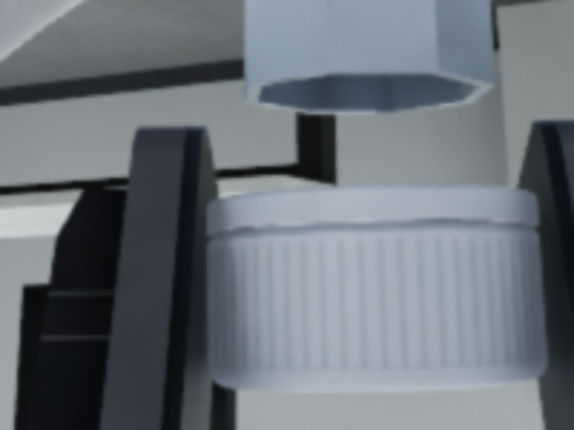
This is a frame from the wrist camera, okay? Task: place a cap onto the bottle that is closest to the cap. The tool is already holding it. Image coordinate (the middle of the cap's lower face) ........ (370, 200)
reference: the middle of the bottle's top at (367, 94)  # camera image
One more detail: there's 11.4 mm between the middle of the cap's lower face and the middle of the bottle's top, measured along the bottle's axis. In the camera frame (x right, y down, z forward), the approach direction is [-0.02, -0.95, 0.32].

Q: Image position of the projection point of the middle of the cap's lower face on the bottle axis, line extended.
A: (370, 203)
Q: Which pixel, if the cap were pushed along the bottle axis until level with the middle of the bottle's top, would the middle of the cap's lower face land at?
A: (366, 87)
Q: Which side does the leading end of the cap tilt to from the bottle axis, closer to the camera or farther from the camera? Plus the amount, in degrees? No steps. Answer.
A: closer, 0.1°
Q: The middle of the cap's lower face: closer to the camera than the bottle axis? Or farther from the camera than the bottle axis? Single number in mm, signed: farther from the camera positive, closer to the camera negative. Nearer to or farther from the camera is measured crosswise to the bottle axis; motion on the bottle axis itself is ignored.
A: -4
